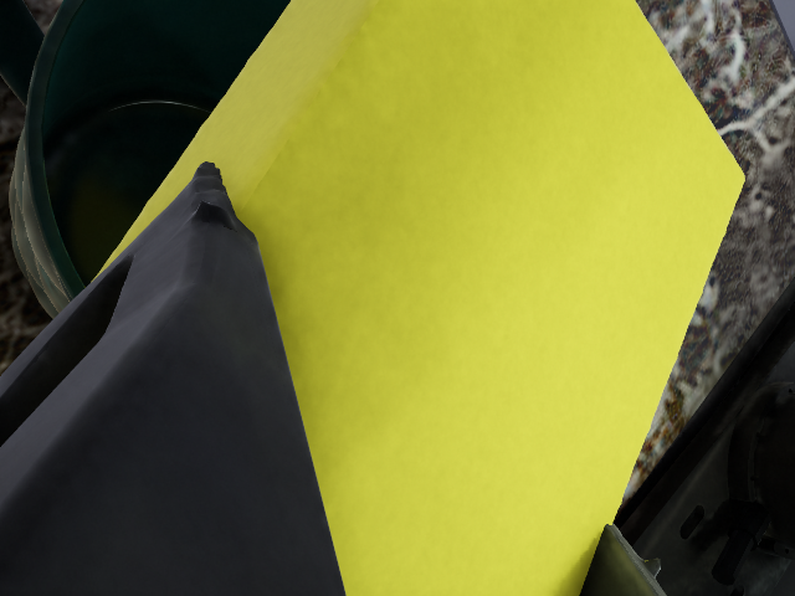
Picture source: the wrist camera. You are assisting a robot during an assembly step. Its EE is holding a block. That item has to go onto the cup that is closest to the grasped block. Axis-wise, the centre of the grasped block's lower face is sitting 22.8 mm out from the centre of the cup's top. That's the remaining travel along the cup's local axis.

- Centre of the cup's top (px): (310, 164)
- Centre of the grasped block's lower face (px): (387, 273)
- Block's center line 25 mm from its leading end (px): (515, 271)
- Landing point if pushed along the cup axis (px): (314, 282)
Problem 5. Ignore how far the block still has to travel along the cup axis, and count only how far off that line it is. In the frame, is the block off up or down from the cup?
down
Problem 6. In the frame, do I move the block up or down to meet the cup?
up
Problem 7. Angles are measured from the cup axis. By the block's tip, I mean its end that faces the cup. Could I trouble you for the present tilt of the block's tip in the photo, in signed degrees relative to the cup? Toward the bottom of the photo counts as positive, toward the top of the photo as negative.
-5°
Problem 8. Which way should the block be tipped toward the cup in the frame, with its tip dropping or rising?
dropping
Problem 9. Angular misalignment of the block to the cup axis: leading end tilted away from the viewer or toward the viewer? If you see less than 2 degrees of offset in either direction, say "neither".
Toward
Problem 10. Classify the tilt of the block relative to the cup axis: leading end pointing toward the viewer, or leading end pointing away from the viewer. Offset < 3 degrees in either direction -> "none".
Toward
